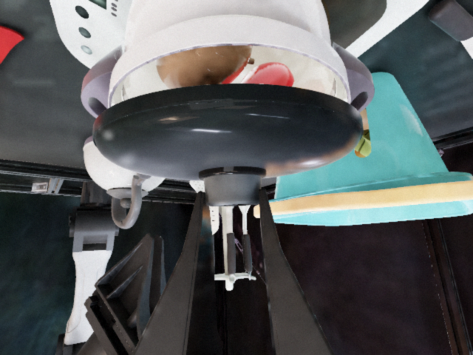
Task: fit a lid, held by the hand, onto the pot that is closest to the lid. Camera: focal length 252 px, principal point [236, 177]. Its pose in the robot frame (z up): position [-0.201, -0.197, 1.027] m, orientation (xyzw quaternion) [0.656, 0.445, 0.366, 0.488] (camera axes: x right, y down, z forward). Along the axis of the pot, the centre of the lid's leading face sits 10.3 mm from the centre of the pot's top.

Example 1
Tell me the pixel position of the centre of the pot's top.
[231, 127]

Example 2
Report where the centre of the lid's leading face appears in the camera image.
[229, 141]

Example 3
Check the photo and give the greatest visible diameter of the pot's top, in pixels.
243 px

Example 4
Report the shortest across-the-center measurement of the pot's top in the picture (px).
120 px

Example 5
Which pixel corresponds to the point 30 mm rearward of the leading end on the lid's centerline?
[232, 202]

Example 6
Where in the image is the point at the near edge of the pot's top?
[228, 39]

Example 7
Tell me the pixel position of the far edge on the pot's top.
[232, 162]

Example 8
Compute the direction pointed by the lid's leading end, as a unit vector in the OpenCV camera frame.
[-0.04, -0.99, 0.14]

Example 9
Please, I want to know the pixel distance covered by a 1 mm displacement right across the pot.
1.9

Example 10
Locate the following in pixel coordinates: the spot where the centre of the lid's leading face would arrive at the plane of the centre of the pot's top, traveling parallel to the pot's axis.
[229, 122]

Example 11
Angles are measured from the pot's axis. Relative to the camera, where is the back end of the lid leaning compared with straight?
Away from the camera

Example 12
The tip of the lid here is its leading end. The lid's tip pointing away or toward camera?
toward

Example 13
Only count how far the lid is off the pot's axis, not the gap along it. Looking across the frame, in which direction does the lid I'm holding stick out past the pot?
To the left.

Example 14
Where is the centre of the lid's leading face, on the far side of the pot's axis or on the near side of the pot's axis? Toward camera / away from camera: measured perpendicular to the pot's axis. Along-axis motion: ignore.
Near side

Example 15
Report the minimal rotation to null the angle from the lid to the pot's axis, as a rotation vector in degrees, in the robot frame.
[-3, -6, 0]

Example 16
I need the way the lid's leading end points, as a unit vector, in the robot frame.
[-0.11, 0.05, -0.99]

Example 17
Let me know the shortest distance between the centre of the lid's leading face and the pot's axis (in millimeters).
6 mm
